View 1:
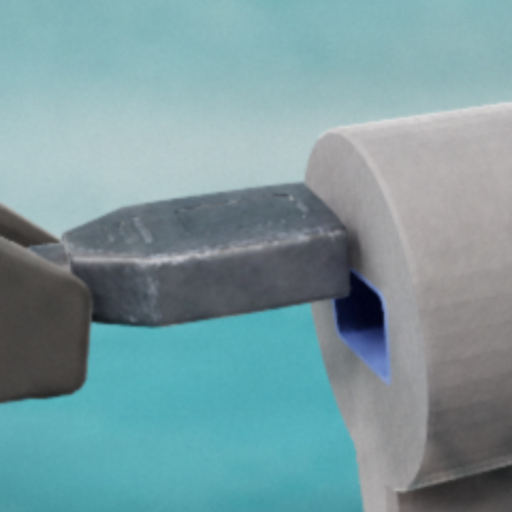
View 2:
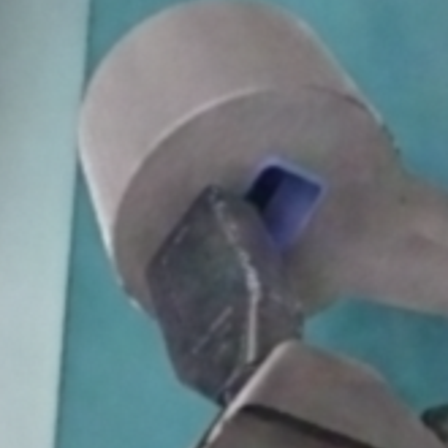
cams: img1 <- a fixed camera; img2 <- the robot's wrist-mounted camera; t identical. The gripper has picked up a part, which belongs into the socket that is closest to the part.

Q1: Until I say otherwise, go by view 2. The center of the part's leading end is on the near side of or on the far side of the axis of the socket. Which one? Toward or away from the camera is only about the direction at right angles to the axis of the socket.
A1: Near side

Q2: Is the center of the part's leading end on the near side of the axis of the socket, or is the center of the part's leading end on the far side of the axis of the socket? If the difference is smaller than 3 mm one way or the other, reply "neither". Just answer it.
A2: Near side

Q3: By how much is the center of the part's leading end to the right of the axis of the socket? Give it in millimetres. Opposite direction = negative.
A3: -9.0

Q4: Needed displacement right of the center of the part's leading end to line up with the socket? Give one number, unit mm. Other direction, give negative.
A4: 9.0

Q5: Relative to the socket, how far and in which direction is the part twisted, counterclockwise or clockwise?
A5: It's twisted 7° clockwise.

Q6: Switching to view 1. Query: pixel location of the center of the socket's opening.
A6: (358, 315)

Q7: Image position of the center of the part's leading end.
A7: (328, 236)

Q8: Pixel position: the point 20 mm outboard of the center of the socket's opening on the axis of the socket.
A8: (197, 348)

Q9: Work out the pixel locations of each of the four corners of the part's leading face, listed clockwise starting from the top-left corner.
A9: (304, 176), (351, 226), (354, 300), (308, 246)

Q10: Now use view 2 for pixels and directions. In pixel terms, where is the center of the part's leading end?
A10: (198, 238)

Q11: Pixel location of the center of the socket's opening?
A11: (262, 227)

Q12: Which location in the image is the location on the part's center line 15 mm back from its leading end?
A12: (224, 306)

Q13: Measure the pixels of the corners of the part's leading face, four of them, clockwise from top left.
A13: (207, 177), (260, 204), (189, 293), (137, 271)

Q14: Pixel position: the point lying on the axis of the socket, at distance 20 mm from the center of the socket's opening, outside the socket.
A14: (308, 316)

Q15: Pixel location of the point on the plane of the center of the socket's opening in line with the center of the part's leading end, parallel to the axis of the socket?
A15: (195, 231)

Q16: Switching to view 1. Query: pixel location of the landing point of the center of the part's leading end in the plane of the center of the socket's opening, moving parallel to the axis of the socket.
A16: (340, 234)

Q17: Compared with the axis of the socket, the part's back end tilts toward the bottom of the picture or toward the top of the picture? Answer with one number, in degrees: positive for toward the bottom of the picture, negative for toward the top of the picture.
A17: -1
